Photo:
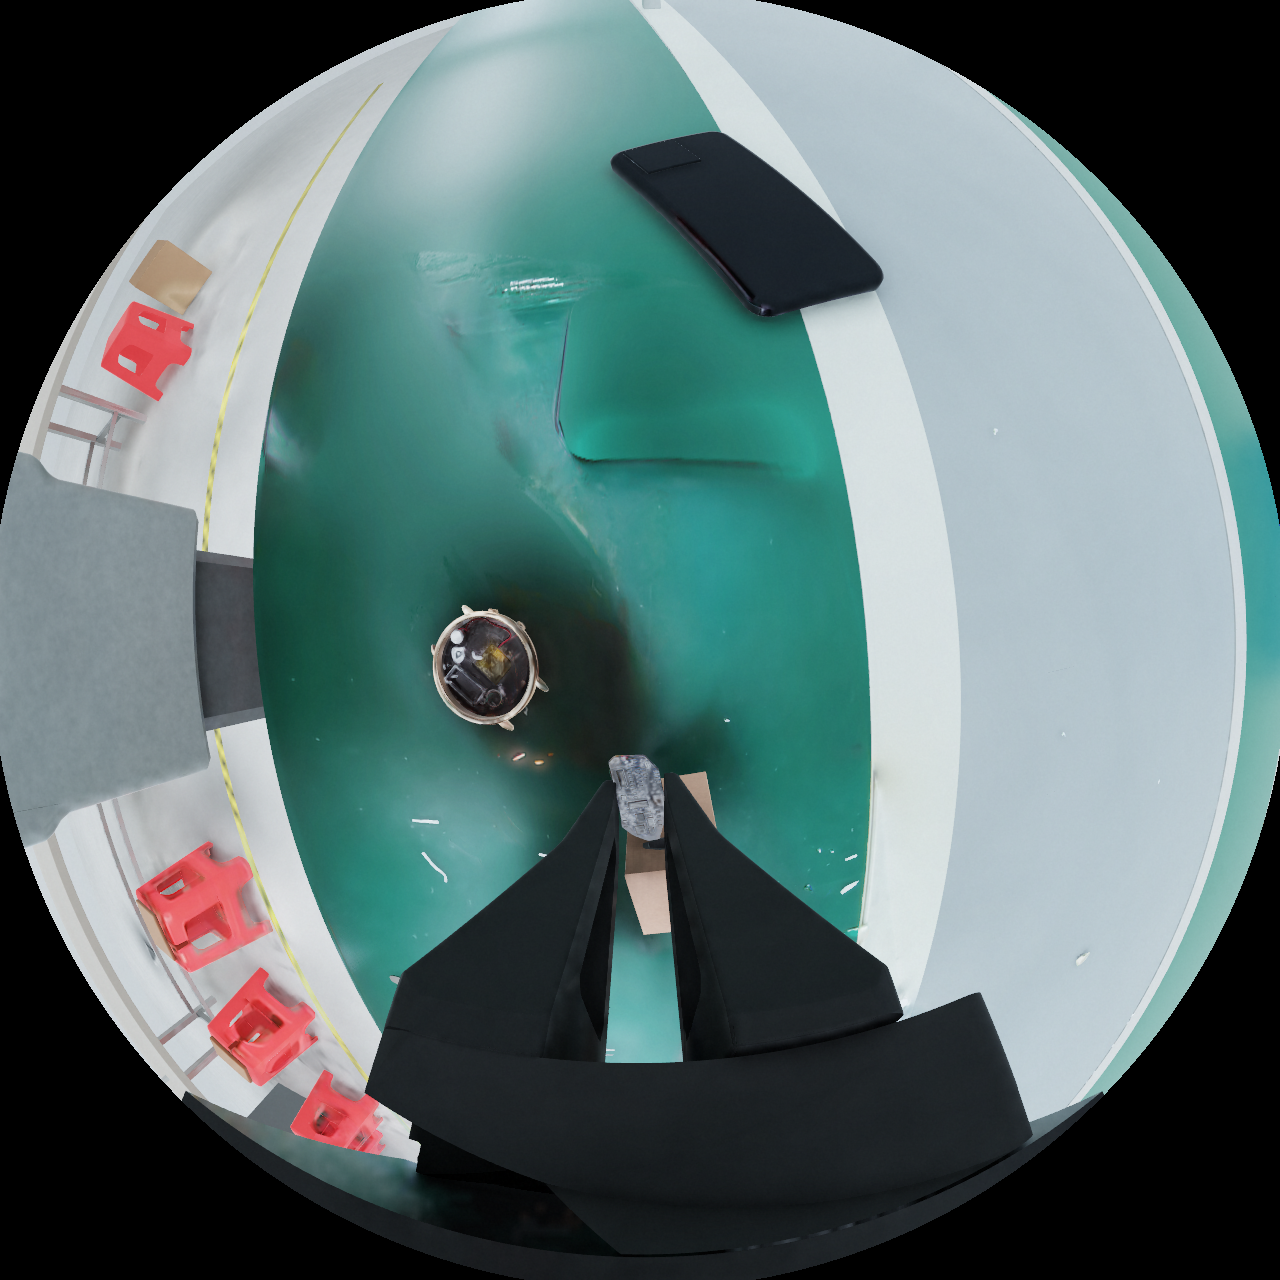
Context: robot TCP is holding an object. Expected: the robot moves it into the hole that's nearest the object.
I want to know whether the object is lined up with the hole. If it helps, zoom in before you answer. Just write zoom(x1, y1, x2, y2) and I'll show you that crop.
zoom(570, 710, 730, 870)
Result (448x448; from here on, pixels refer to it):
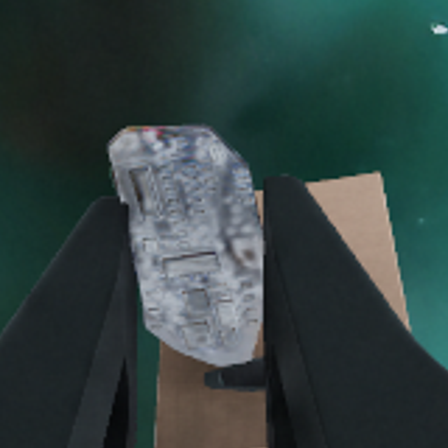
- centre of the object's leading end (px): (228, 362)
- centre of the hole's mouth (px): (292, 369)
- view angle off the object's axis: 48°
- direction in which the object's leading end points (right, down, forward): [0.20, 0.93, 0.30]
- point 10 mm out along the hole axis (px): (277, 296)
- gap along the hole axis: 0.0045 m
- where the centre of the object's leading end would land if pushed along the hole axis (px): (235, 394)
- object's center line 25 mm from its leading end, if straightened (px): (179, 155)
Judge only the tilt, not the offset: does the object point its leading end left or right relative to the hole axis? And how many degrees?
right, 1°
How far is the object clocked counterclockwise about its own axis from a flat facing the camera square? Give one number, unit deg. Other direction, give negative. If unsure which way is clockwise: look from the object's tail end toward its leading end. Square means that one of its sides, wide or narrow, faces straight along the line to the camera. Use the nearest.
-10
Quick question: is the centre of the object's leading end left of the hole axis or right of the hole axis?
left
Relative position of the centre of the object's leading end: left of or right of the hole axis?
left
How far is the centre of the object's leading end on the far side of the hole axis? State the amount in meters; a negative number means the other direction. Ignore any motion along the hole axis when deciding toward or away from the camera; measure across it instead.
-0.0019
